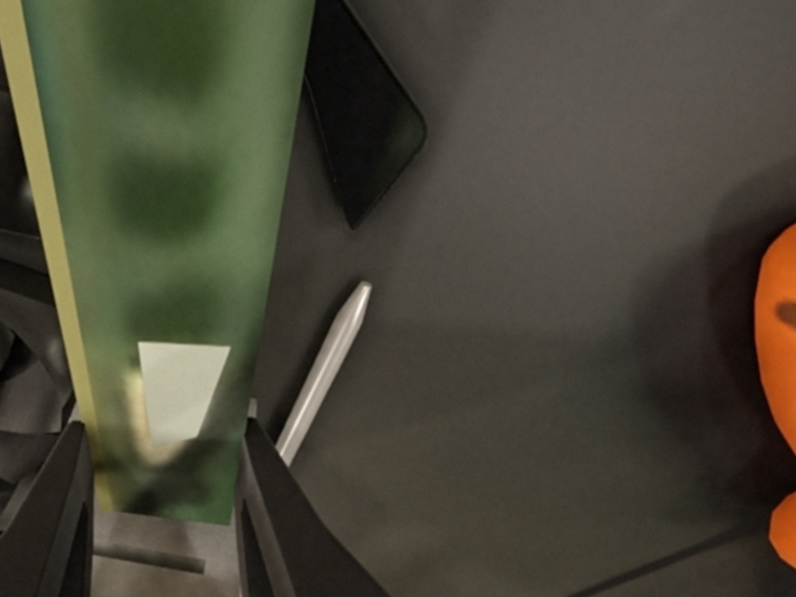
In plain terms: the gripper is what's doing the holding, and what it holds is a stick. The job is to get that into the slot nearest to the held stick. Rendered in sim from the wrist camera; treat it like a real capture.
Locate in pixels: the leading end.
[165, 511]
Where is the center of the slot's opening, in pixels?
[143, 556]
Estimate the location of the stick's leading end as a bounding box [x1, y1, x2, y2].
[100, 496, 231, 526]
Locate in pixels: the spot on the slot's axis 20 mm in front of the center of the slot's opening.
[149, 507]
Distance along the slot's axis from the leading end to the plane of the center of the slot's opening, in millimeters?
14.6 mm
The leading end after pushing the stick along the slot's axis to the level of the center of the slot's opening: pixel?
[160, 546]
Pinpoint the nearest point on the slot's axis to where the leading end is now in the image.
[147, 522]
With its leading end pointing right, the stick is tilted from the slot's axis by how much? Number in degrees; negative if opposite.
+5
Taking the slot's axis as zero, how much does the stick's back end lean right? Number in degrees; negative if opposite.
-5
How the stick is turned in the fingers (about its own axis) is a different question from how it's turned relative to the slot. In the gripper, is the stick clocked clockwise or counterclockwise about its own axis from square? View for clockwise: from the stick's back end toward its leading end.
Clockwise
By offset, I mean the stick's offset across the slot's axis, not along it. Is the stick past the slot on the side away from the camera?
Yes
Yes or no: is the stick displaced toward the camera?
No
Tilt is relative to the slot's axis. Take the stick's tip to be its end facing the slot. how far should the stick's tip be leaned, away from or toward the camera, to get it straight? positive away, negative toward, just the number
-6°
